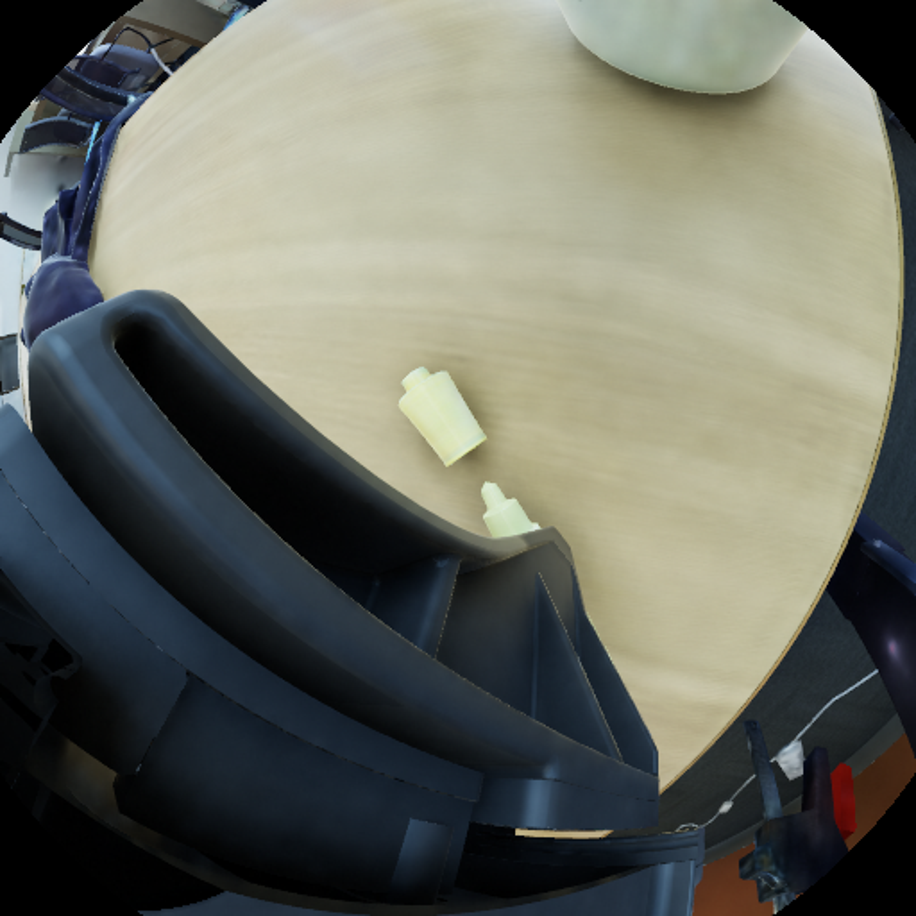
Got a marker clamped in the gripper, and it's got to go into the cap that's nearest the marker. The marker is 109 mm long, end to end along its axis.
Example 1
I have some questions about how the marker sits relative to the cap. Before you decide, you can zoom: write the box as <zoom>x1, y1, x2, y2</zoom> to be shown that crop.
<zoom>410, 380, 590, 560</zoom>
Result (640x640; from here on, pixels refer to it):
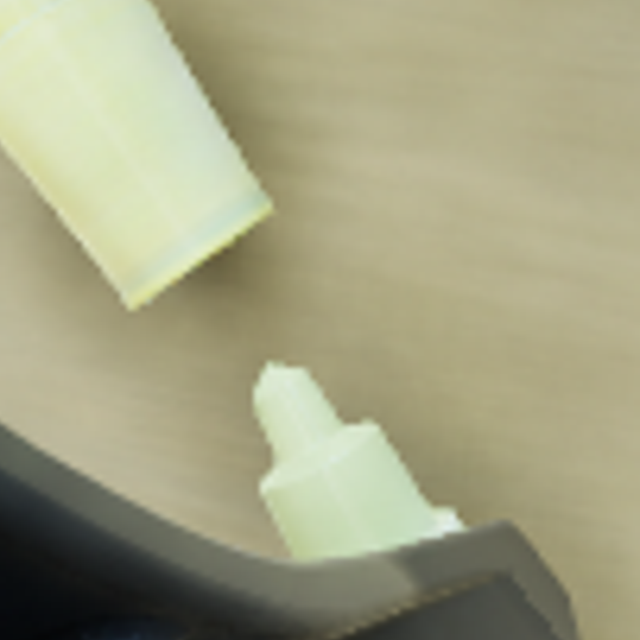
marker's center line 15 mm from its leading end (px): (351, 515)

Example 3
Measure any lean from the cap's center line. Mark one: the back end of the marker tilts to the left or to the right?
left

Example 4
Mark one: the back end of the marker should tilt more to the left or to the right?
right
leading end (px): (266, 364)
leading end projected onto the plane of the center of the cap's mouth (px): (196, 264)
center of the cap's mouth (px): (203, 260)
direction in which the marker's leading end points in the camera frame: [-0.49, -0.87, 0.03]
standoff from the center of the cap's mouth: 10.4 mm
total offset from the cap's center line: 5.0 mm
